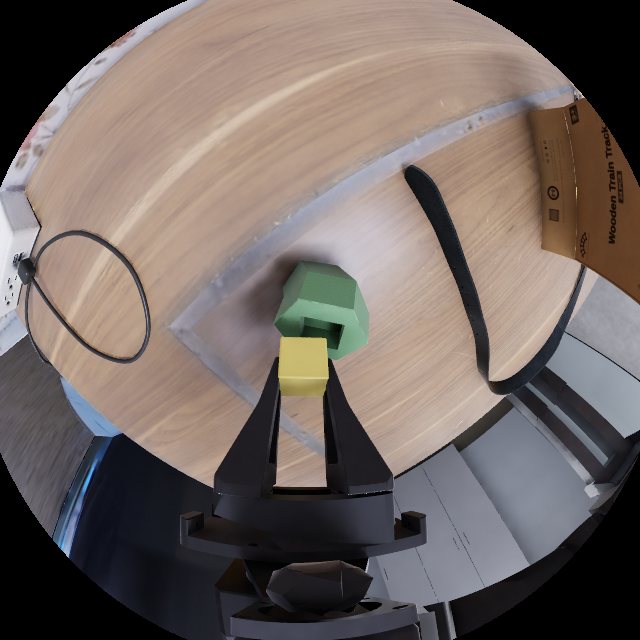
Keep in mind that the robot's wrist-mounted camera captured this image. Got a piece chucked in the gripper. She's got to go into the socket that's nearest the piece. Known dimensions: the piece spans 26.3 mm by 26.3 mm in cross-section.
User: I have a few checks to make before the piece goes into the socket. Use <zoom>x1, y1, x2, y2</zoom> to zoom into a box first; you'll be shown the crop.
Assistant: <zoom>270, 270, 400, 400</zoom>
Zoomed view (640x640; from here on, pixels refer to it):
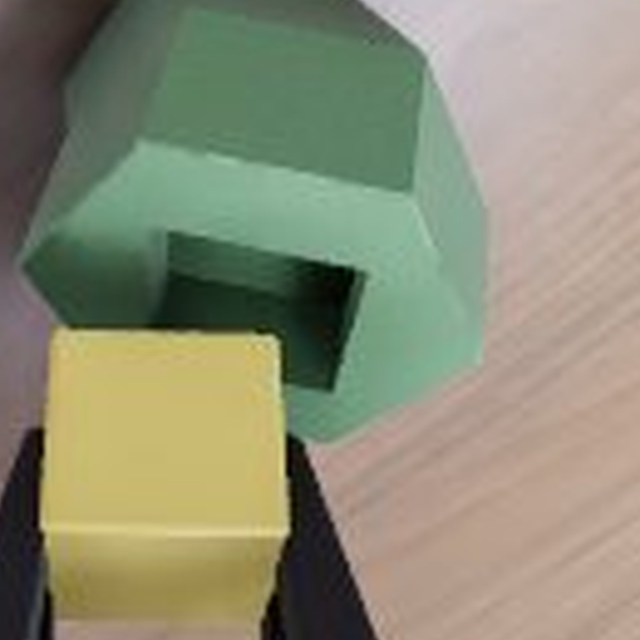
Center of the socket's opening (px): [247, 315]
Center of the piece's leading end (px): [162, 390]
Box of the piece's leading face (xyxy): [52, 325, 278, 445]
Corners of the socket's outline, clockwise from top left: [150, 226], [369, 271], [332, 393], [141, 353]
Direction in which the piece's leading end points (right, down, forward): [-0.04, -0.77, 0.64]
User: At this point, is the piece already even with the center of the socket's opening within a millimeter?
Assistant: No
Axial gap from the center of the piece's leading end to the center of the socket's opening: 14.2 mm
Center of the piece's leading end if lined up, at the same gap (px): [227, 404]
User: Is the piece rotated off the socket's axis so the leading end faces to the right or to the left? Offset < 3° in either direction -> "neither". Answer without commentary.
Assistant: Left
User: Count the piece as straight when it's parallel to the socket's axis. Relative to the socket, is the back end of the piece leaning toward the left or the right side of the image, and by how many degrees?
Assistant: Toward the right side, 12 degrees
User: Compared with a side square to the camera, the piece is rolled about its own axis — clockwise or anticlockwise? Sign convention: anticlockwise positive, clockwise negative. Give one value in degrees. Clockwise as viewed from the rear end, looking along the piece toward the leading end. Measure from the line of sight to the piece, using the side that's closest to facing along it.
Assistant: -2
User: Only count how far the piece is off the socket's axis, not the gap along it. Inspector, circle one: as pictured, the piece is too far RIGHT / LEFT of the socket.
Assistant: Left
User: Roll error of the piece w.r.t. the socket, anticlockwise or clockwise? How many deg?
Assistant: 1° anticlockwise
